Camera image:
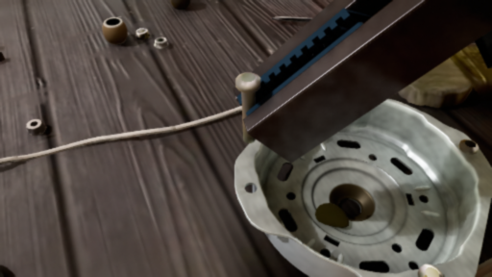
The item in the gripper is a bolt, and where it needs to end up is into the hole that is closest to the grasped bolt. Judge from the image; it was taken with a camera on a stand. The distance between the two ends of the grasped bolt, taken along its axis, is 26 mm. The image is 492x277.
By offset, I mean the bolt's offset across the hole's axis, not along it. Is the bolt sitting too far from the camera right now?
Yes
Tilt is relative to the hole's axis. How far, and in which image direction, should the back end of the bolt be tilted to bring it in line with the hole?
3° to the right
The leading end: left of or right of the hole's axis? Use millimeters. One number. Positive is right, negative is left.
-1.5
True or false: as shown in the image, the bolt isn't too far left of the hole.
False
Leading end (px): (249, 140)
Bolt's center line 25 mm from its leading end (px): (248, 80)
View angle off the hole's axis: 37°
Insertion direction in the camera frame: [-0.03, 0.69, 0.72]
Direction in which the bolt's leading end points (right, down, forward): [0.02, 0.68, 0.73]
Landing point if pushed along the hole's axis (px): (247, 181)
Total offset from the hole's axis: 3.2 mm
